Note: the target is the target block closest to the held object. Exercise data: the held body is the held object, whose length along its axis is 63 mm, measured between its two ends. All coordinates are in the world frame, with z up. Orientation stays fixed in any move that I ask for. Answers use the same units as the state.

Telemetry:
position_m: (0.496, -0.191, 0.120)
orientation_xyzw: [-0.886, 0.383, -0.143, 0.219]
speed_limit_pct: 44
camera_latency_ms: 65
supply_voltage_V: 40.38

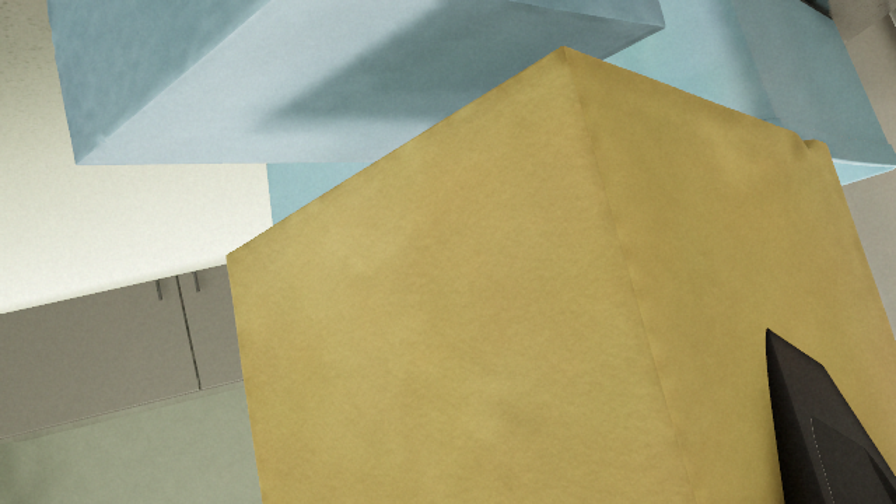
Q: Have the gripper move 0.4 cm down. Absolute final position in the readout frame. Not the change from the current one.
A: (0.496, -0.191, 0.116)
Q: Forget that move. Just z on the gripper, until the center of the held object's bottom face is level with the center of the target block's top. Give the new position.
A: (0.496, -0.191, 0.100)
